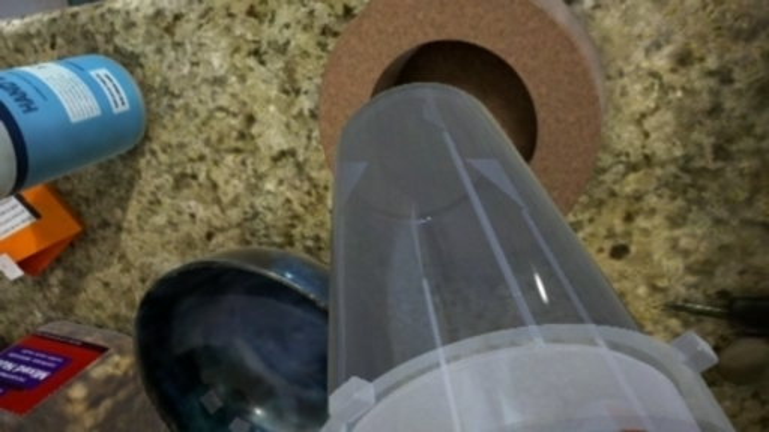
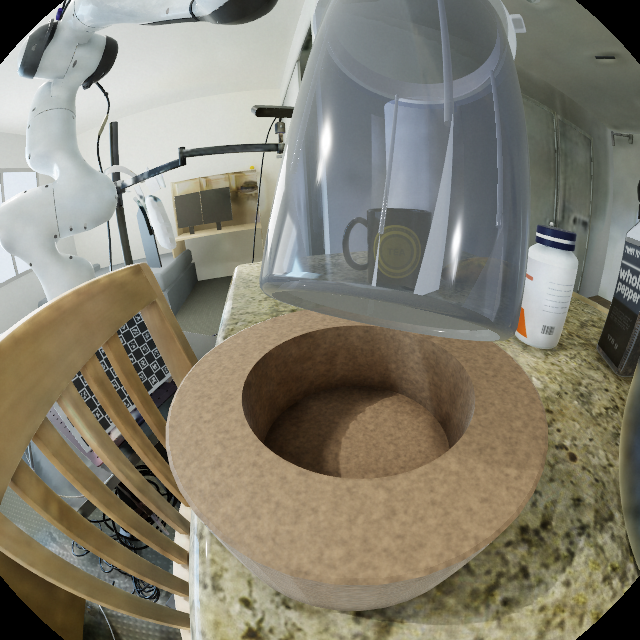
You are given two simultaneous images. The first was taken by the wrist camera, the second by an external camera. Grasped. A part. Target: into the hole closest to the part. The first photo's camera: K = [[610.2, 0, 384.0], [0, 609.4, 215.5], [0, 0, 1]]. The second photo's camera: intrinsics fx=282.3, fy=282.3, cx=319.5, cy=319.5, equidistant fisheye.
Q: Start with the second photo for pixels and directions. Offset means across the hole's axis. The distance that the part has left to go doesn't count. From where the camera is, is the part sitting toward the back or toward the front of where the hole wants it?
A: front
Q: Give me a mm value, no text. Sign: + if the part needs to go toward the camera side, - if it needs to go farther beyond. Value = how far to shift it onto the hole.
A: -5.5
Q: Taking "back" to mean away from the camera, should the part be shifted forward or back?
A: back
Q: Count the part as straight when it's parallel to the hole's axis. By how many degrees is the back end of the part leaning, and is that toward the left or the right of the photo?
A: 9°, toward the right.
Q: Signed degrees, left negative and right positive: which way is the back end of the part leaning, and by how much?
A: +9°
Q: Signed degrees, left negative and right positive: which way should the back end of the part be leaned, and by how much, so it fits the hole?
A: -9°
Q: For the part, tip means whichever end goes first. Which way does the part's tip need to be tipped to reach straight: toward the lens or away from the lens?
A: Away from the lens, by 30°.
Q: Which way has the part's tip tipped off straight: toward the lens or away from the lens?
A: Toward the lens, by 30°.
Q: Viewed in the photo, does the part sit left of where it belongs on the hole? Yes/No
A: No
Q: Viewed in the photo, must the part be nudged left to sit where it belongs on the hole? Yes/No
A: Yes
